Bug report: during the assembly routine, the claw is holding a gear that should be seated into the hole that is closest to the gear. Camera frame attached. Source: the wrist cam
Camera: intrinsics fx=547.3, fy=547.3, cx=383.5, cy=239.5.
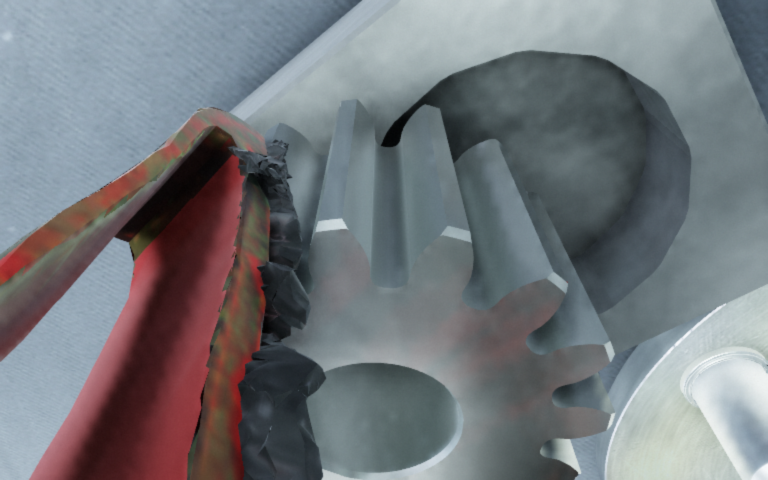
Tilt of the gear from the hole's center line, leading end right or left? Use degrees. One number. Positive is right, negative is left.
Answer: -1
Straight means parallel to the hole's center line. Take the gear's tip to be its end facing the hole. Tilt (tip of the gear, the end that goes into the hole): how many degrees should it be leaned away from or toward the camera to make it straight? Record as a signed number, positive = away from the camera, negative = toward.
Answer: 2°
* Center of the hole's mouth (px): (522, 216)
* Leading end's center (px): (376, 258)
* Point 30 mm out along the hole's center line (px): (584, 374)
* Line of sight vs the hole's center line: 32°
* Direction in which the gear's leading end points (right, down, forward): [0.00, -0.55, 0.84]
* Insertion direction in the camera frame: [0.02, -0.53, 0.85]
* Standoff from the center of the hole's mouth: 9 mm
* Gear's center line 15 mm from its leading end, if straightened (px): (371, 339)
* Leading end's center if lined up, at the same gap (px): (536, 251)
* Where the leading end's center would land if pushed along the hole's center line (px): (379, 223)
